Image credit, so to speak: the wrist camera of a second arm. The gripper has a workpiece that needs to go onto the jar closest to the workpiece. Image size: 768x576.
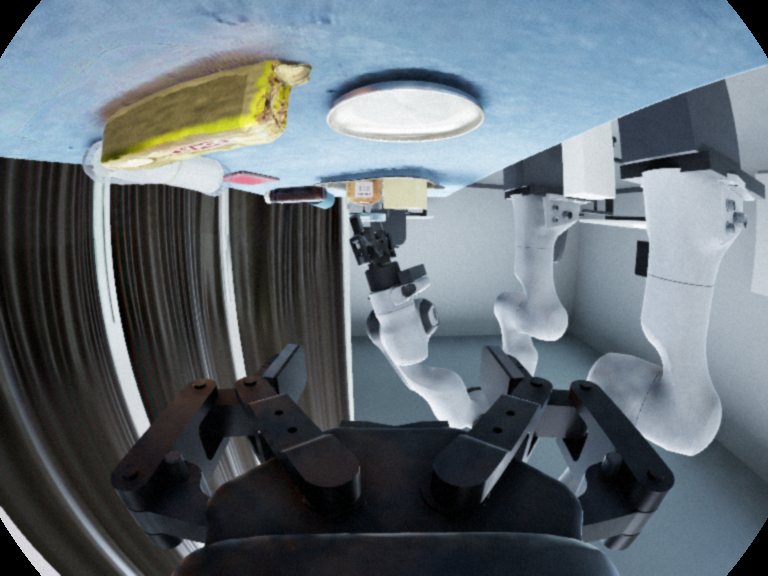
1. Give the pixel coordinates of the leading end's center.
(366,214)

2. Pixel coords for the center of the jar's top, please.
(364,209)

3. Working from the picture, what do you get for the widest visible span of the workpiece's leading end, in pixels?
39

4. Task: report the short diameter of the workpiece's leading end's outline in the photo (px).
2

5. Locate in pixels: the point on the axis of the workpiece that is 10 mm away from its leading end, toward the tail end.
(366,219)

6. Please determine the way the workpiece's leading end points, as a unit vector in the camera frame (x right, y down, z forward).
[-0.02, -0.98, -0.18]

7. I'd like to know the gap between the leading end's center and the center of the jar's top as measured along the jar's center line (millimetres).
13.7

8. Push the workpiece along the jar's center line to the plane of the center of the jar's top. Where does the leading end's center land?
(366,208)

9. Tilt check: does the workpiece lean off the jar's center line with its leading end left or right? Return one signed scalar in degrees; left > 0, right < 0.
1

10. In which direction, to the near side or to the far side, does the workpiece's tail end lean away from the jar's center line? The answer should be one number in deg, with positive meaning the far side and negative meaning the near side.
-1

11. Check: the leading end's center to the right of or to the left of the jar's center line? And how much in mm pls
Can't tell exactly from this view: somewhere between 1.0 mm left and 9.0 mm right. I'd look again from closer, or from another side.
